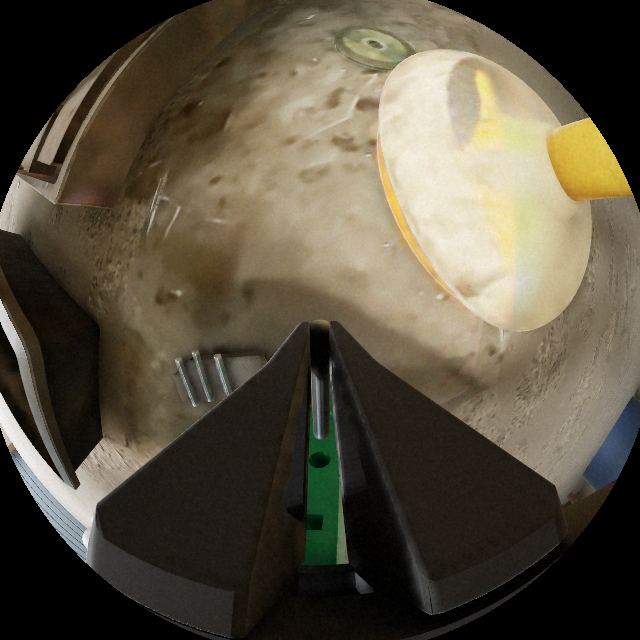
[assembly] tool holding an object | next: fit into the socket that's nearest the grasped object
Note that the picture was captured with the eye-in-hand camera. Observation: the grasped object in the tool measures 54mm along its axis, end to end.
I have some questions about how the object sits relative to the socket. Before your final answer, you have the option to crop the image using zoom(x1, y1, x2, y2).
zoom(270, 380, 390, 500)
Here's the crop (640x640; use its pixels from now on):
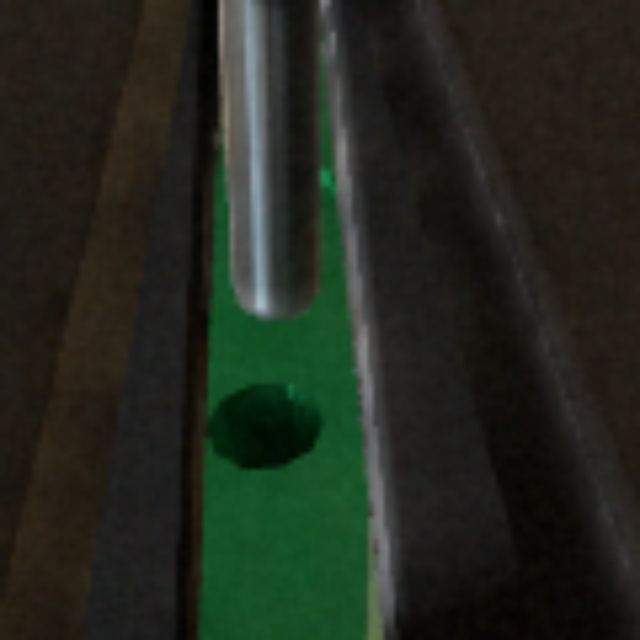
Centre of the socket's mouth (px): (265, 424)
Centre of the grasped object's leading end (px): (277, 298)
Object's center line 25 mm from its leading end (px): (271, 62)
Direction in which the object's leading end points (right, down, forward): [0.02, 0.96, 0.28]
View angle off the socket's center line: 41°
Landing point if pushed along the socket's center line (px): (305, 447)
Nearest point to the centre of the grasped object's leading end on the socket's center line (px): (233, 276)

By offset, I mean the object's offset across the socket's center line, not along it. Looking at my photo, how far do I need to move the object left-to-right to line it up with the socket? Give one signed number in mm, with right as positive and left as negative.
-3 mm

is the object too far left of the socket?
no

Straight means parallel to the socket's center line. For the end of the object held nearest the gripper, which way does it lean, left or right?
right

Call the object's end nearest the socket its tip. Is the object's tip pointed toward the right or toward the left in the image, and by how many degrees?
Toward the left, 6°

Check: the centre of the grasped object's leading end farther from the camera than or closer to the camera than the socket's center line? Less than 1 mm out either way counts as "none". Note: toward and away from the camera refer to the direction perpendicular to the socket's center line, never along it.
Closer

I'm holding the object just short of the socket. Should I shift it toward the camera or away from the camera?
I should shift it away from the camera.

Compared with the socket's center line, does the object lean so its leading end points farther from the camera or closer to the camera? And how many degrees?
Farther, 2°
